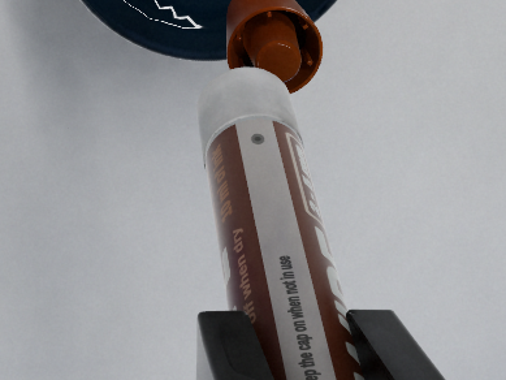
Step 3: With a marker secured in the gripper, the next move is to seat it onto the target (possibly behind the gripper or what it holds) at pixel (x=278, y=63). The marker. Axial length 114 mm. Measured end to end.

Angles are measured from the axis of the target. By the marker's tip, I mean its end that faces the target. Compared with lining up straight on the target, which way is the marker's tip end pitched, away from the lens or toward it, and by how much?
Toward the lens, 10°
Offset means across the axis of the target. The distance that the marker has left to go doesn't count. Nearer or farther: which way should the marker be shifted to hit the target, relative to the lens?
Nearer
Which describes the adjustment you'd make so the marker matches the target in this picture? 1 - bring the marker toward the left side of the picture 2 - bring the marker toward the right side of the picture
2
